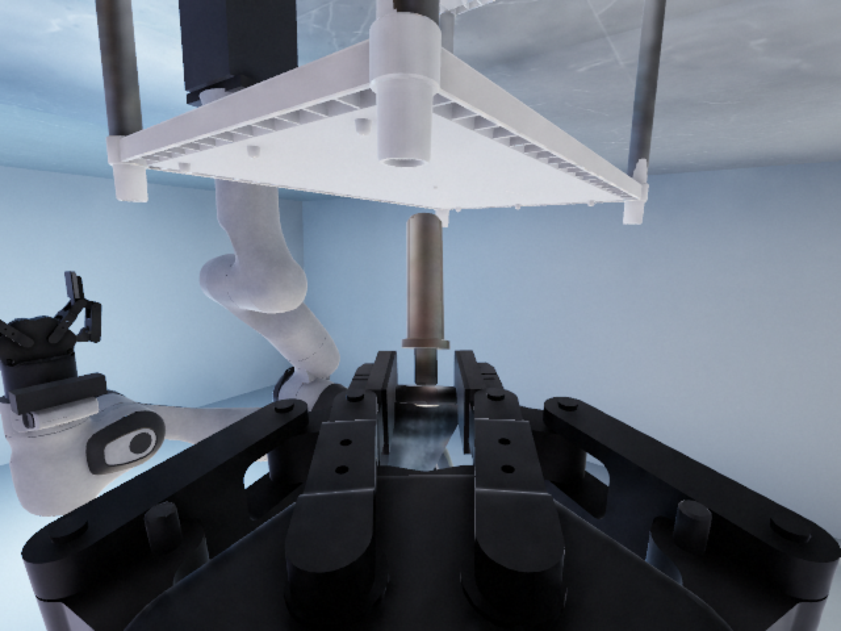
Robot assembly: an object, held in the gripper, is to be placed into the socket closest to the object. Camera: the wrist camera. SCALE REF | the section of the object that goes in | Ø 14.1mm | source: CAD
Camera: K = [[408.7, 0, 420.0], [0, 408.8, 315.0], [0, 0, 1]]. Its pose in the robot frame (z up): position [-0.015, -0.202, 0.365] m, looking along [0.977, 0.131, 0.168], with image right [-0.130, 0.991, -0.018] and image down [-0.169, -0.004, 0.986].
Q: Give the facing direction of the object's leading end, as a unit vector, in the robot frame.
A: [0.22, 0.04, -0.97]
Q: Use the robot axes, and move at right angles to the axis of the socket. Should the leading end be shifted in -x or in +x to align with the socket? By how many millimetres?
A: Hard to tell from this view: probably between 5 mm -x and 6 mm +x. A closer look or another angle would help.
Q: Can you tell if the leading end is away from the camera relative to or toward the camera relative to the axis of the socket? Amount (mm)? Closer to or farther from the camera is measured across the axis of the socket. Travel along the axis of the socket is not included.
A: Can't tell exactly from this view: probably between 2 mm toward and 9 mm away. A closer look or another angle would help.
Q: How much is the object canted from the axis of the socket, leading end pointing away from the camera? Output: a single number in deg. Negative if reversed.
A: 13.1
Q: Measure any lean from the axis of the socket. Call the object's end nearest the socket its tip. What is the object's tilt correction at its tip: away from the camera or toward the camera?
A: The tip needs 13.1° toward the camera.
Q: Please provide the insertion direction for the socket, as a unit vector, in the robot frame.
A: [0.00, 0.00, -1.00]
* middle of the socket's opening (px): [404, 162]
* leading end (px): [424, 216]
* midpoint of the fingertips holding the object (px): [425, 381]
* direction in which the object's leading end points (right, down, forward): [0.02, -1.00, 0.06]
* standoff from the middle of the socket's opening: 20 mm
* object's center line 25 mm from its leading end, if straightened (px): [423, 280]
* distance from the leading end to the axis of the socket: 8 mm
